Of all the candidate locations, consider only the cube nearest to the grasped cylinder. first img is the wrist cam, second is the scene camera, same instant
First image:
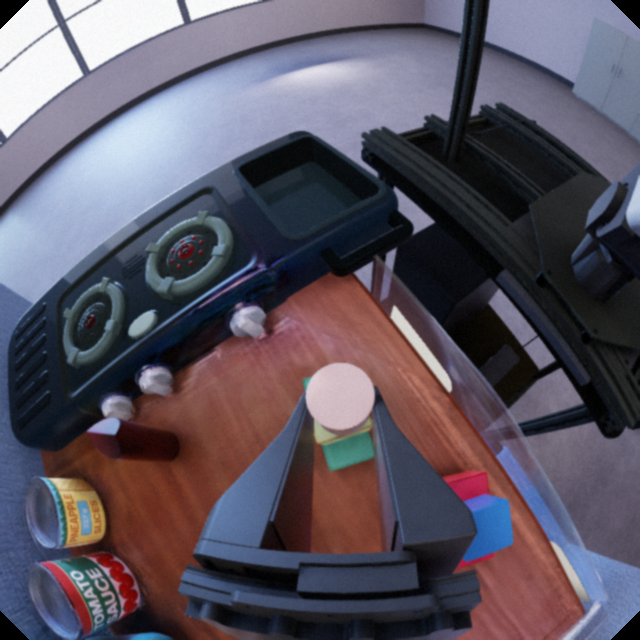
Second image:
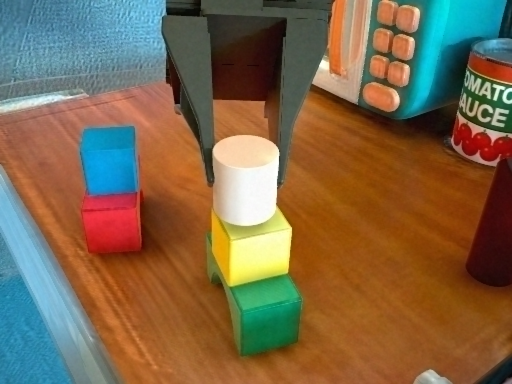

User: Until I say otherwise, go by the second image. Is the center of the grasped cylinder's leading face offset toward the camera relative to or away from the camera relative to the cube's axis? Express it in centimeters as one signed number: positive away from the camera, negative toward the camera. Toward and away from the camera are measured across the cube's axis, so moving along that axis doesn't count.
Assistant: -0.06
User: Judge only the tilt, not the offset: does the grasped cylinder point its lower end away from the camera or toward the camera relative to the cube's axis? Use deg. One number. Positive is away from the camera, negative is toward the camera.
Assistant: 1
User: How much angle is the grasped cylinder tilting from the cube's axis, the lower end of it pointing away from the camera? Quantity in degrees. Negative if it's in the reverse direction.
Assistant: 1
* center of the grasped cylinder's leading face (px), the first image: [342, 407]
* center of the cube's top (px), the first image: [336, 410]
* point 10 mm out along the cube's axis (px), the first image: [335, 407]
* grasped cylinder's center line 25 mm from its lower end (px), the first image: [340, 397]
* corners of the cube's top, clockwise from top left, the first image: [300, 394], [355, 375], [374, 426], [317, 445]
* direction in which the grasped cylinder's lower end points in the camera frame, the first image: [0.11, 0.45, 0.89]
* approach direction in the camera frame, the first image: [0.11, 0.43, 0.90]
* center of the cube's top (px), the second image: [251, 216]
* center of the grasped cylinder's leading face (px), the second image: [244, 207]
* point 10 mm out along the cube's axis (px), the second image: [251, 198]
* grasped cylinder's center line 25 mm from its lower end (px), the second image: [245, 160]
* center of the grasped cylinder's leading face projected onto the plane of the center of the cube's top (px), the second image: [244, 217]
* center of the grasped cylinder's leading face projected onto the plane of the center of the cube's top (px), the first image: [342, 409]
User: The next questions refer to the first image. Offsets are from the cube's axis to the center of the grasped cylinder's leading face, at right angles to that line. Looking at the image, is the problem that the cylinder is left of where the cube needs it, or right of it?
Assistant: It's right of it.
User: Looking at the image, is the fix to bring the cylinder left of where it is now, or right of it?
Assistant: The fix is to bring it left.
